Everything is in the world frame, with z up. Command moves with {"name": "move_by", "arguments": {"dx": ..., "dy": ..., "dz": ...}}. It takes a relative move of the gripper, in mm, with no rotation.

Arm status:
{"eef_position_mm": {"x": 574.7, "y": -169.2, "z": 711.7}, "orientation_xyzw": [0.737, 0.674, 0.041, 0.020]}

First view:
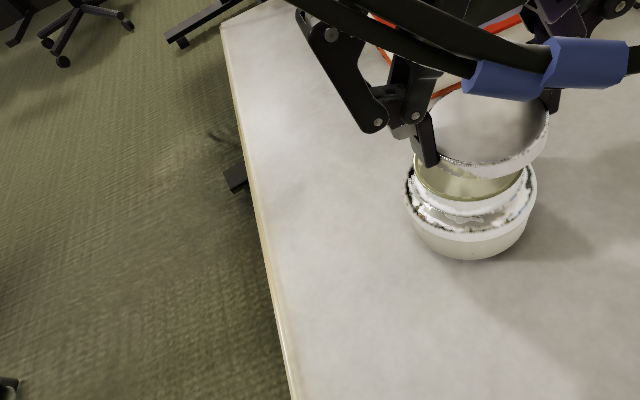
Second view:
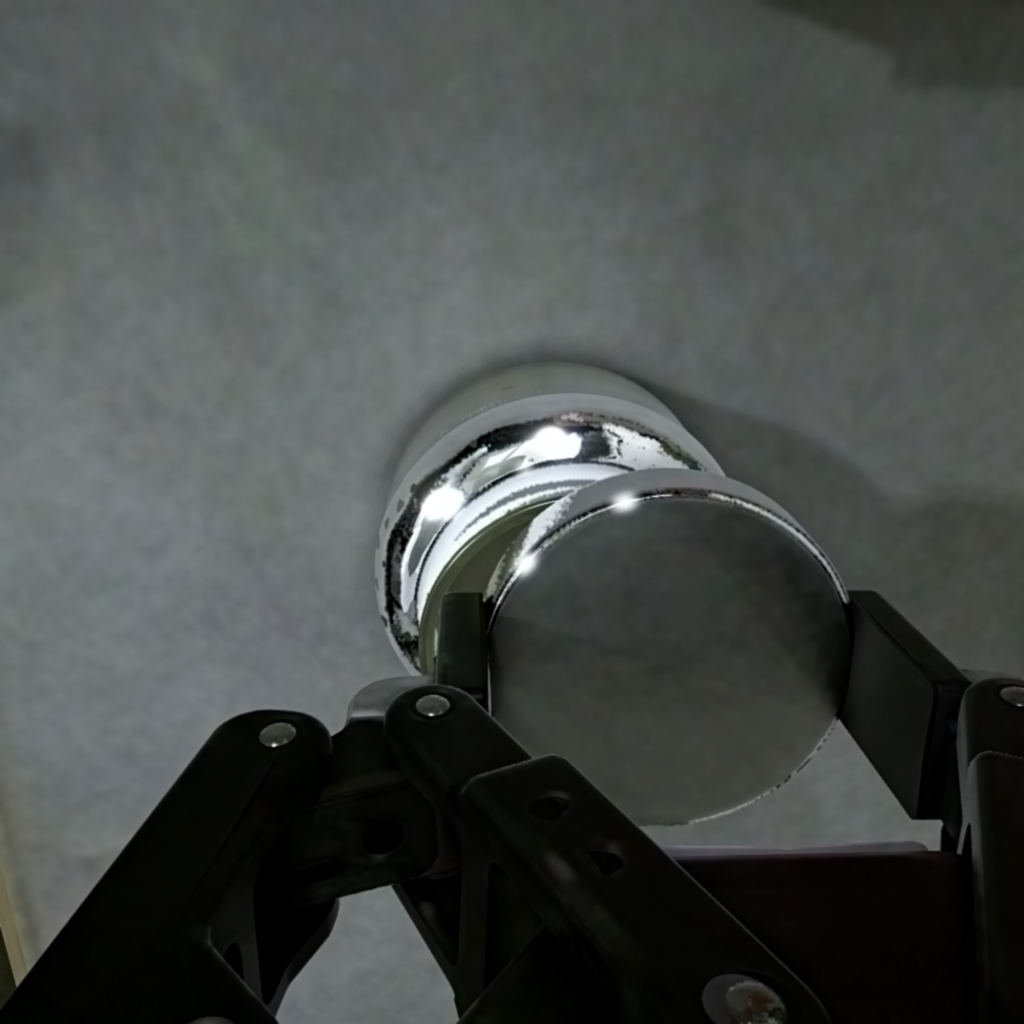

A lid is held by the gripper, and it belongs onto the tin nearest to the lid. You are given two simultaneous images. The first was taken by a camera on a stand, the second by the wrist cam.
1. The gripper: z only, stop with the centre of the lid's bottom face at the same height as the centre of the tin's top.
{"name": "move_by", "arguments": {"dx": 0.0, "dy": 0.0, "dz": -6.0}}

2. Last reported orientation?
[0.737, 0.674, 0.041, 0.020]

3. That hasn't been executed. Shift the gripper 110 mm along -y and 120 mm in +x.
{"name": "move_by", "arguments": {"dx": 120.0, "dy": -110.0, "dz": 0.0}}
